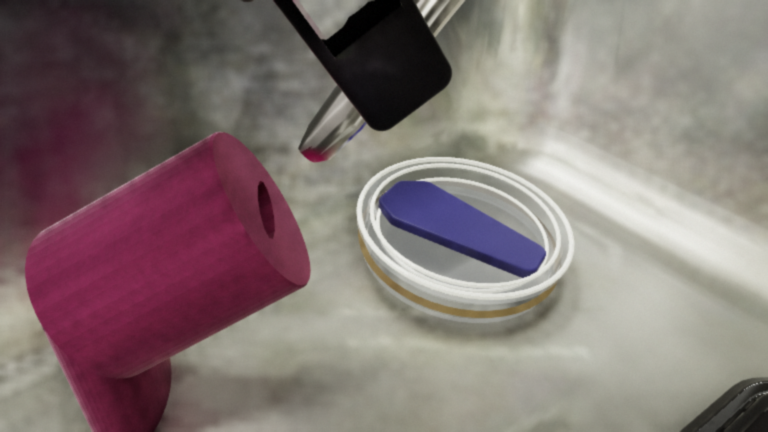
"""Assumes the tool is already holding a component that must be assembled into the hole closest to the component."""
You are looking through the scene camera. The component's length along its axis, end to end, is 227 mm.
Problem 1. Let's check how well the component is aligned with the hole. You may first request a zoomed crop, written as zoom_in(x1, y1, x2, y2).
zoom_in(170, 0, 570, 400)
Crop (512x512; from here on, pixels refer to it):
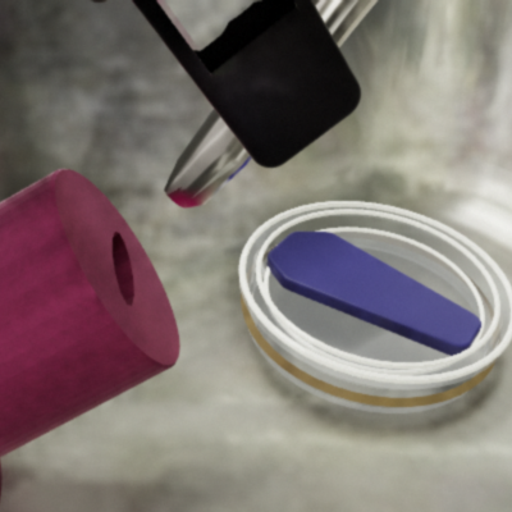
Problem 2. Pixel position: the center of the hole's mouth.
[123, 266]
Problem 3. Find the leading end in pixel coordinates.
[176, 197]
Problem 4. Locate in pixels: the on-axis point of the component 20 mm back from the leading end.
[241, 121]
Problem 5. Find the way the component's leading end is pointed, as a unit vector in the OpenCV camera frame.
[-0.66, 0.69, 0.29]
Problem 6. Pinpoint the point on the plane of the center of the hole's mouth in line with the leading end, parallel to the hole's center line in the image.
[105, 236]
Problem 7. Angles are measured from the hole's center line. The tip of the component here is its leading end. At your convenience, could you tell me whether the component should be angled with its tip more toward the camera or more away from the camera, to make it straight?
Toward
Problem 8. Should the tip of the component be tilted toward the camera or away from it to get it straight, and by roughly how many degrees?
Toward the camera, 9.9°
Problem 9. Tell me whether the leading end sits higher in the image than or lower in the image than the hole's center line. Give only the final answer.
Higher
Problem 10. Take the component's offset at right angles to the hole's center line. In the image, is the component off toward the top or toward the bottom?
Top
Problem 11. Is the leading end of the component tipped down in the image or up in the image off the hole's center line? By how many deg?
18.9° down
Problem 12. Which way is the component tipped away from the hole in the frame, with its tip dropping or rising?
dropping
